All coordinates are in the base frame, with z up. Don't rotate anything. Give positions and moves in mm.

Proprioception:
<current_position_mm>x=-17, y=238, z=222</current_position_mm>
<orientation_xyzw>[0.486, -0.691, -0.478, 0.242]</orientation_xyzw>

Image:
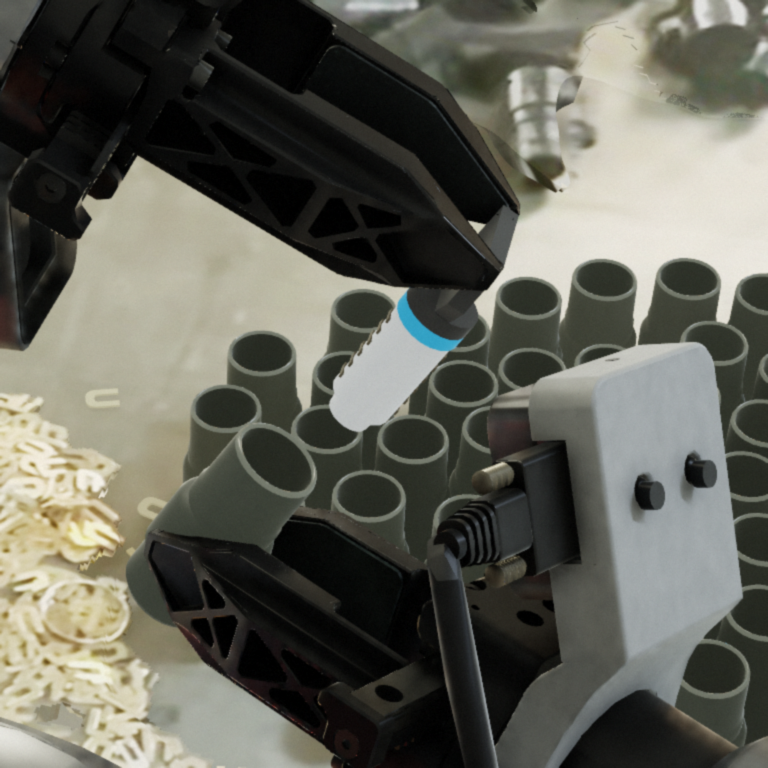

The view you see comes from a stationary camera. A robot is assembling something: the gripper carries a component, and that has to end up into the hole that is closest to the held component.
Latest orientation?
[0.486, -0.691, -0.478, 0.242]
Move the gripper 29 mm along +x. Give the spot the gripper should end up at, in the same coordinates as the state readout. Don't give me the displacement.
x=12, y=238, z=222
